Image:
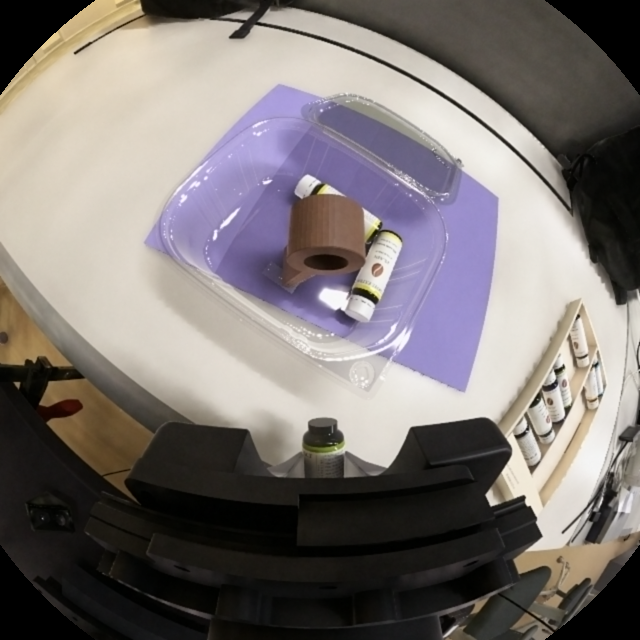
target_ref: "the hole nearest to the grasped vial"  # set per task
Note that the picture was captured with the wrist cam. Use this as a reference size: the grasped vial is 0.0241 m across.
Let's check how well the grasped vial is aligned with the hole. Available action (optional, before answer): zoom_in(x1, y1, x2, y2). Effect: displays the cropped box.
zoom_in(150, 180, 520, 550)
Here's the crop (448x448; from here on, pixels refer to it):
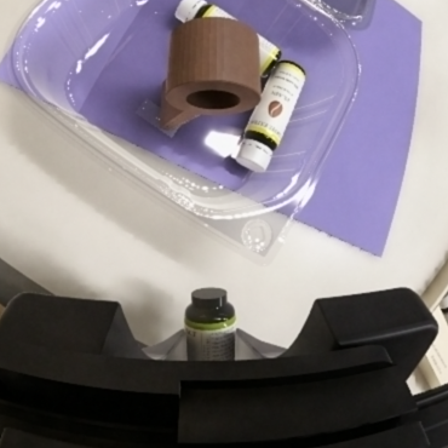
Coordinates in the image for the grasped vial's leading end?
[209, 292]
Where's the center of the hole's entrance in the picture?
[213, 100]
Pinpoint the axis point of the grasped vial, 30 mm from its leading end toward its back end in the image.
[211, 349]
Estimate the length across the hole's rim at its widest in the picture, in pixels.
54 px
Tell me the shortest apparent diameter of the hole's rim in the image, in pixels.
19 px
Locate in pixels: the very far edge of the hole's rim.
[213, 109]
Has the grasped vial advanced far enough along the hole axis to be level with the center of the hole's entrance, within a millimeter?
No
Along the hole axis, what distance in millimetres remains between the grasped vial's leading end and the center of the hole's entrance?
90 mm
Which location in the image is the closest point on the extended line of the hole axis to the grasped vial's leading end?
[208, 292]
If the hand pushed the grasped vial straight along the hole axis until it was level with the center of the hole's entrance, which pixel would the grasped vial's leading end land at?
[214, 100]
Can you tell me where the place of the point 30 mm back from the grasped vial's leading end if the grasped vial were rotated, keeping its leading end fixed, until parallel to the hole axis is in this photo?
[207, 352]
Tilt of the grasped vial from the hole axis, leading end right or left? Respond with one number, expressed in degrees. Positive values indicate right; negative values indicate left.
-3.4
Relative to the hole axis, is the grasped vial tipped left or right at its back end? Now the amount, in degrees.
Right, 3.4°
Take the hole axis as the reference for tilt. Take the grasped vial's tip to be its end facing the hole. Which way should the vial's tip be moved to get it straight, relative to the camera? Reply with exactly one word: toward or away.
away
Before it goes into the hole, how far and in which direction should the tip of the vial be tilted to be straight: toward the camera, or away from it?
6.2° away from the camera
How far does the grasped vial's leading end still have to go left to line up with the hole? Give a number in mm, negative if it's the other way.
0
